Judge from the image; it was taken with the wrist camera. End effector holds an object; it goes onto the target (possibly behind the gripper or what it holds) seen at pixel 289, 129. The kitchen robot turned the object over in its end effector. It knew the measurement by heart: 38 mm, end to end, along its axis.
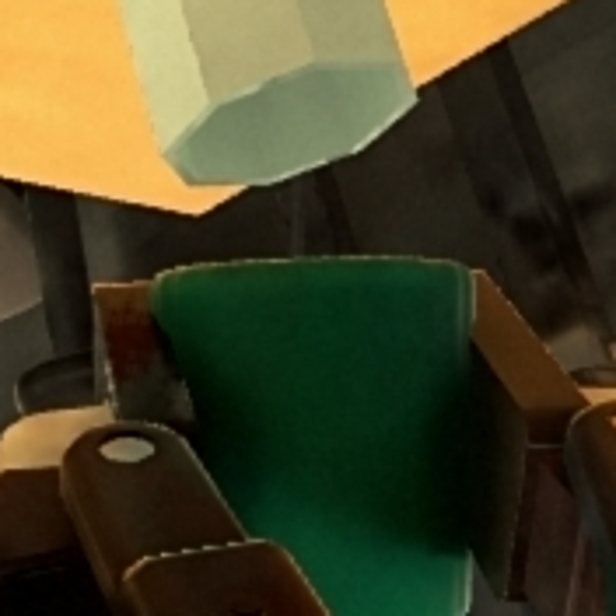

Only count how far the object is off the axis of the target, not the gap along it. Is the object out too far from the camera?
Yes
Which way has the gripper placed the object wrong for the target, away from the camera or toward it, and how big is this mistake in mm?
Away from the camera, 3 mm.
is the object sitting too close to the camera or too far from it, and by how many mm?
too far from the camera, 3 mm
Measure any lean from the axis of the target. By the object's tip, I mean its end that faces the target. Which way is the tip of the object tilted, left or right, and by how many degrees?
Right, 16 degrees
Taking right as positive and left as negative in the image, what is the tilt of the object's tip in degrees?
16°
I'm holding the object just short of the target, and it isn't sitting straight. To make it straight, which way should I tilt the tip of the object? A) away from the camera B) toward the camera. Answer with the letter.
A
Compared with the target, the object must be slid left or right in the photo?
Right
